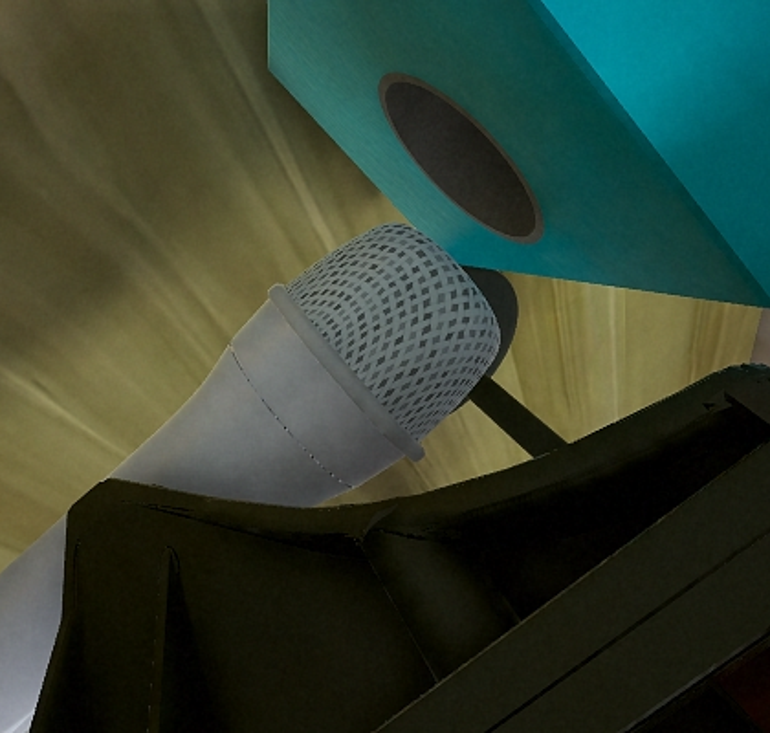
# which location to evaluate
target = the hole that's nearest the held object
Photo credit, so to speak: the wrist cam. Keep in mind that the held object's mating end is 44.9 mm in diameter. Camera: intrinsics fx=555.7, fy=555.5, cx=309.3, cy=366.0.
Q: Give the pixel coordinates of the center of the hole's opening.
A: (457, 164)
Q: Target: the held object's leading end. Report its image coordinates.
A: (455, 275)
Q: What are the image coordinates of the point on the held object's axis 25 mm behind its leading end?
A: (368, 349)
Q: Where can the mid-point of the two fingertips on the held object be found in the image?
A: (173, 500)
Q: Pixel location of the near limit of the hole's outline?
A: (479, 130)
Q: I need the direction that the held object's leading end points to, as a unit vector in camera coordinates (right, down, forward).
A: [0.75, -0.65, -0.09]
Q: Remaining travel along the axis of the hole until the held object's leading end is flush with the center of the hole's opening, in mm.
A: 20 mm
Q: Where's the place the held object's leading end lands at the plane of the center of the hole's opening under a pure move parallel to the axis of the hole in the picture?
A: (523, 206)
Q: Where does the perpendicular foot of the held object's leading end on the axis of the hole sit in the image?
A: (395, 227)
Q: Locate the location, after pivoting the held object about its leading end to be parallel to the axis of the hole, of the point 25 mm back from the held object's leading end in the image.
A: (374, 355)
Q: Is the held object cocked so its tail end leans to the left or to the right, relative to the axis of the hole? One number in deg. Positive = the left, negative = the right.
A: 4
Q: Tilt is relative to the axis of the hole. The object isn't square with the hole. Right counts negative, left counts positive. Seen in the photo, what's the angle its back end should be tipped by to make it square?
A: -4°
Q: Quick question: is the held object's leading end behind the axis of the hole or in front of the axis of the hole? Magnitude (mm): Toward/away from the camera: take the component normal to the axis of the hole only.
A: in front, 11 mm
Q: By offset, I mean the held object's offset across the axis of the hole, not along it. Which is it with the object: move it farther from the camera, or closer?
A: Move it farther from the camera, 11 mm.
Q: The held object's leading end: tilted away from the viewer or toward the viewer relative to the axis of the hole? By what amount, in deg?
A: away, 1 deg
